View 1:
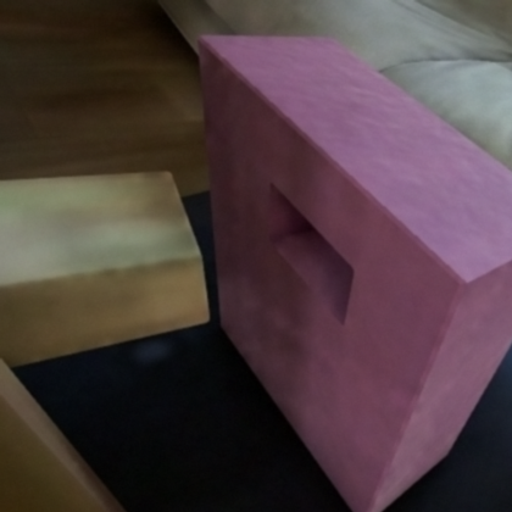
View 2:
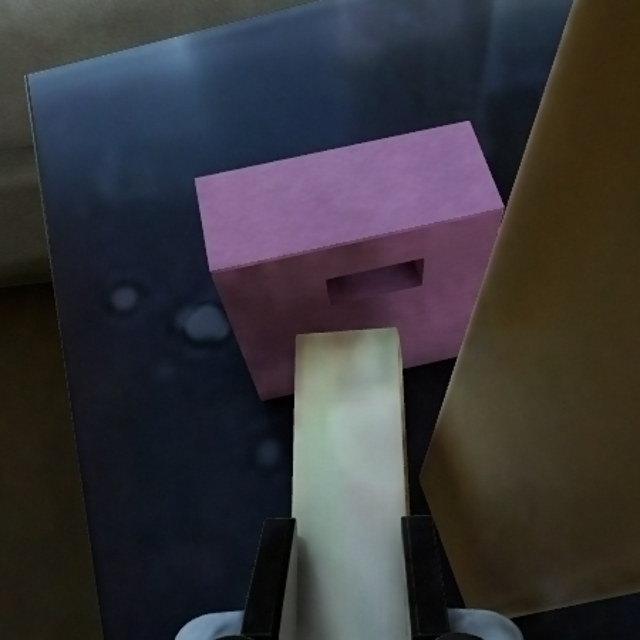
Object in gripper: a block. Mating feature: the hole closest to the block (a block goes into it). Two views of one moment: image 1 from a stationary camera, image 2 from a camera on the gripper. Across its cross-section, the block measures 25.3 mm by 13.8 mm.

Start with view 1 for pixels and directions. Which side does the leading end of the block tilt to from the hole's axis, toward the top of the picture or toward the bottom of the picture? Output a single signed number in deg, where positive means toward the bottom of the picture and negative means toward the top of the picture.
9
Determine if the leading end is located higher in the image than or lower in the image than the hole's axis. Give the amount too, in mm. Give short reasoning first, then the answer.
Leading end at (189, 243), hole at (306, 253)
Gap along the axis ≈ 15.1 mm
Pushed straight in, it lands at (276, 220)
Its miss has a component of 40.9 px toward the top of the picture
Scale that way ≈ 5.51 px/mm
Offset = 40.9 / 5.51 = 7.4 mm
Answer: higher, 7.4 mm
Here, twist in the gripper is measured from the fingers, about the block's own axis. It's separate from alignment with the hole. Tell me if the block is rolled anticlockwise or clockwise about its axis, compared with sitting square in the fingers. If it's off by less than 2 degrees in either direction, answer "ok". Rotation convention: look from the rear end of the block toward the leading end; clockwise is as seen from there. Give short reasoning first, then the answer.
Across its leading end, its midline runs from (184, 207) to (194, 274)
Square in the fingers, that would run from (185, 210) to (193, 272)
So it's rolled about 6° anticlockwise
Answer: anticlockwise
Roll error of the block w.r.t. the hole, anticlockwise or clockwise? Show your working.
Across its leading end, its midline runs from (184, 207) to (194, 274)
Matched to the hole, that would run from (185, 210) to (193, 272)
So it's rolled about 5° anticlockwise
Answer: anticlockwise
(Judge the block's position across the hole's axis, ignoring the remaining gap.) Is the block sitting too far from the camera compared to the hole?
Yes
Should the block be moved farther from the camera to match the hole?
No
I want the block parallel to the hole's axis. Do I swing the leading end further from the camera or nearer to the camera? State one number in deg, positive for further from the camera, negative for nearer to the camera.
9
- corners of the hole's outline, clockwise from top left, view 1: (270, 180), (354, 269), (343, 327), (268, 240)
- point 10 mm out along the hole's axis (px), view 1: (251, 271)
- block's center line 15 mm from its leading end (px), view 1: (72, 259)
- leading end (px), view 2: (349, 341)
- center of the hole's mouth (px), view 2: (375, 282)
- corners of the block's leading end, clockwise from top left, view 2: (295, 333), (397, 326), (401, 349), (305, 356)
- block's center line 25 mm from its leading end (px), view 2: (351, 437)
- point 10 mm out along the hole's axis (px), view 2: (384, 315)
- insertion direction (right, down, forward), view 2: [-0.21, -0.85, 0.48]
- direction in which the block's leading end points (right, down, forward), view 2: [0.00, -0.88, 0.48]
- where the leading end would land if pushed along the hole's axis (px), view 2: (336, 291)
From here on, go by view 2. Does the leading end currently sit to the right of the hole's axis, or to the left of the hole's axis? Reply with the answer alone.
left
